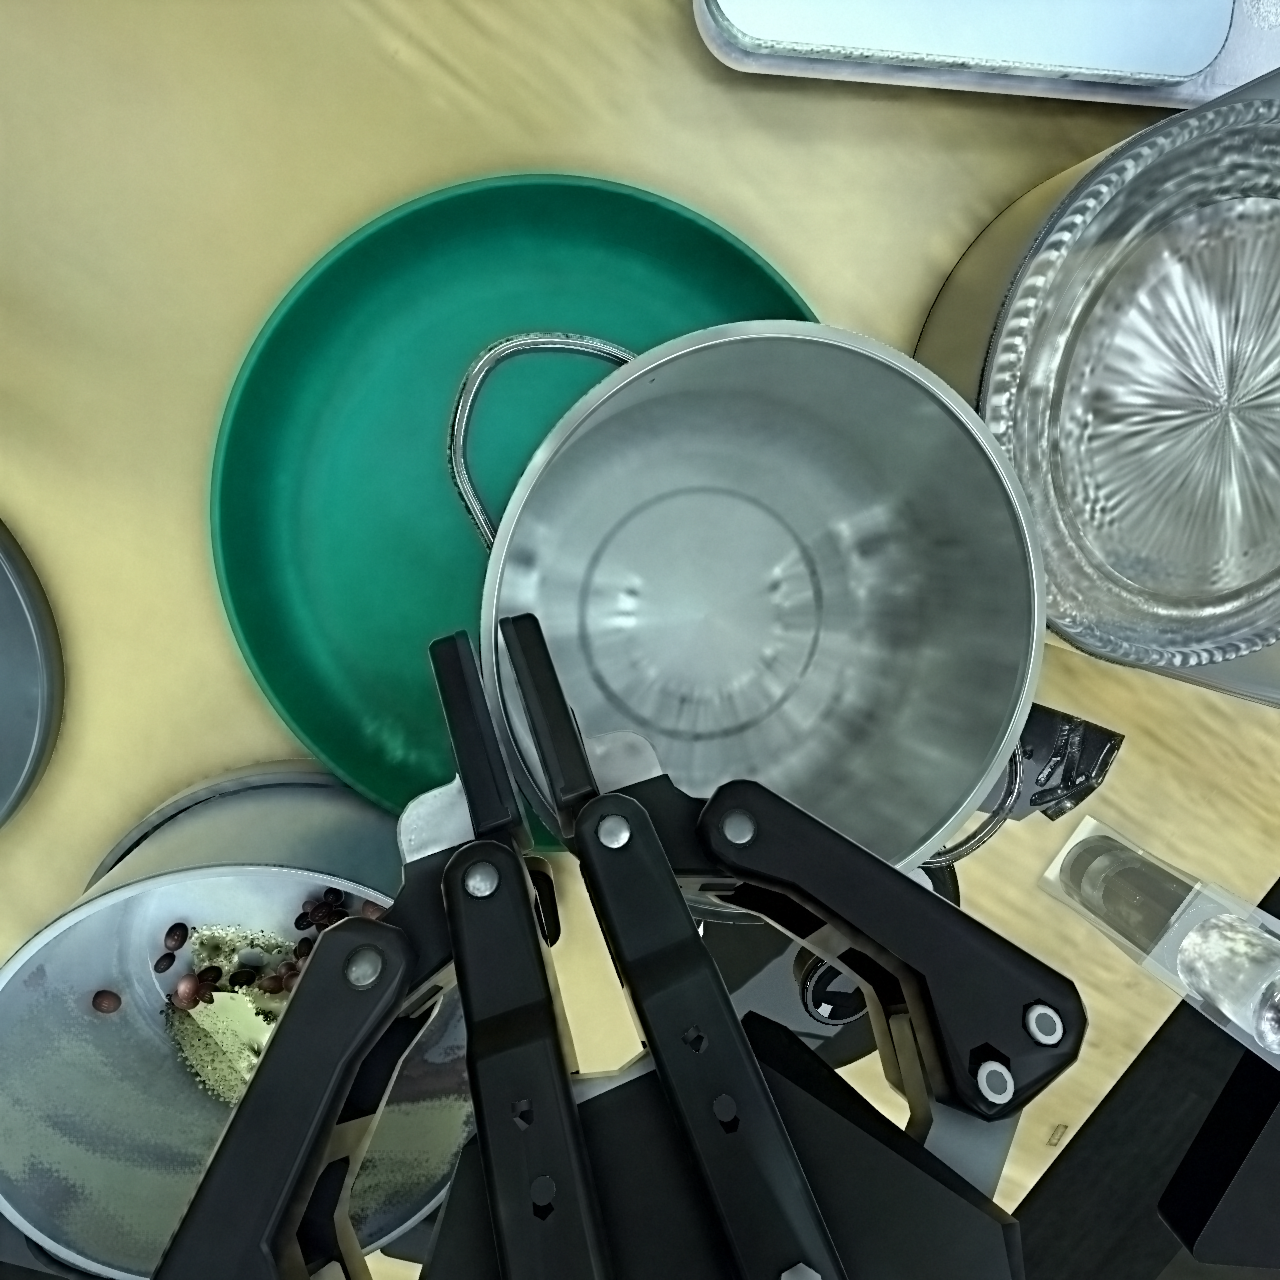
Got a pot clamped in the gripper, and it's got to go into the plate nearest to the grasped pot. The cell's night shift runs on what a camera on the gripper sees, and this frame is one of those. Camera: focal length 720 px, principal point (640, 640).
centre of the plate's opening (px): (576, 549)
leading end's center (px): (703, 615)
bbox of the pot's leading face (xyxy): [519, 427, 869, 792]
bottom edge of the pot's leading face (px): (706, 792)
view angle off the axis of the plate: 8.7°
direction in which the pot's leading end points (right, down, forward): [-0.22, -0.11, 0.97]
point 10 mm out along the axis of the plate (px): (580, 553)
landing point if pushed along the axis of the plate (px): (691, 606)
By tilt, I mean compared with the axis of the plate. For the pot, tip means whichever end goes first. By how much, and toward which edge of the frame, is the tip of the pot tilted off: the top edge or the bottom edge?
7.1° toward the bottom edge
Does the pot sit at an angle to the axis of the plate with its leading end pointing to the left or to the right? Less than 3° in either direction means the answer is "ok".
ok
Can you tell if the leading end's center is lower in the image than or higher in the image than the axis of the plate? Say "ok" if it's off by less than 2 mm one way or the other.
lower
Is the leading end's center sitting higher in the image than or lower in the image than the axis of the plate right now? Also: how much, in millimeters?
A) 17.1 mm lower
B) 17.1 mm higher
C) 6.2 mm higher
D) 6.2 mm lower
A
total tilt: 7.4°
